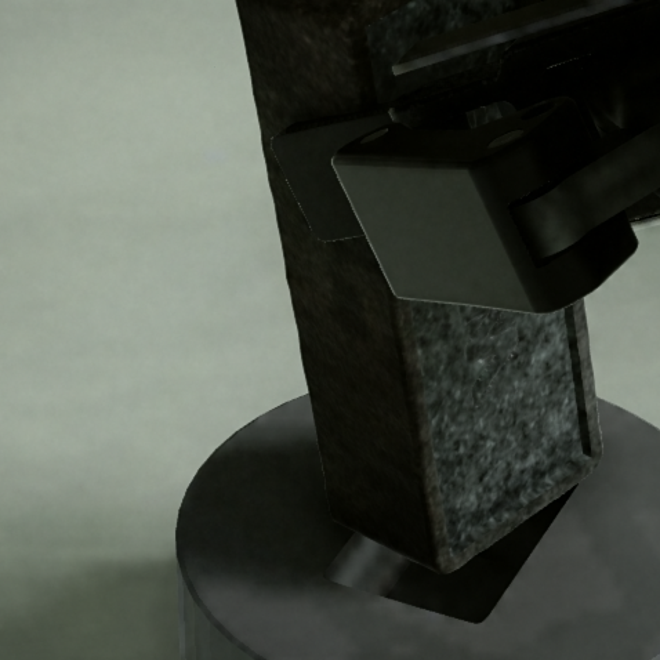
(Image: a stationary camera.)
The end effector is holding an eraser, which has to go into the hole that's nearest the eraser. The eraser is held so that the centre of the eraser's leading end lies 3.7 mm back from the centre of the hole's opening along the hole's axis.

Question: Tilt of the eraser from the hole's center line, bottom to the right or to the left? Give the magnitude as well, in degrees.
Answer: 8° right
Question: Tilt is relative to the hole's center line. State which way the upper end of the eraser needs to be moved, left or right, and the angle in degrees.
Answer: Right, 8 degrees
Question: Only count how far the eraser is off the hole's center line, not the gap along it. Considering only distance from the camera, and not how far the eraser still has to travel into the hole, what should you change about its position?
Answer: Move it closer to the camera
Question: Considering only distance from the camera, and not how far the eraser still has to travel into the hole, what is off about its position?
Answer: It is too far from the camera
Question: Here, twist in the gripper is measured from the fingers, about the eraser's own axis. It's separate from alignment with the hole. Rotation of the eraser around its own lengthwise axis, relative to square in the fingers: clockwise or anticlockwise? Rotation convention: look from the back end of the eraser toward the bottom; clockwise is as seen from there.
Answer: Clockwise
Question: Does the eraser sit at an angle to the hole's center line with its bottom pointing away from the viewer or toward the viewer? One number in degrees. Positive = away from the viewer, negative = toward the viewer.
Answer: -1
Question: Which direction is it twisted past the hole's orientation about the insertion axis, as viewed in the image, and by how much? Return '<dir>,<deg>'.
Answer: clockwise,21
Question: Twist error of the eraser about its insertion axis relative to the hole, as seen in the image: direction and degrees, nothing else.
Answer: clockwise 21°
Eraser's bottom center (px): [470, 497]
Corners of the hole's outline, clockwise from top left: [428, 436], [582, 479], [481, 626], [319, 578]
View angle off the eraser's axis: 54°
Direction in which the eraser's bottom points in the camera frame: [0.14, 0.83, 0.54]
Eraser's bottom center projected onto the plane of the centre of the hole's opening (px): [469, 511]
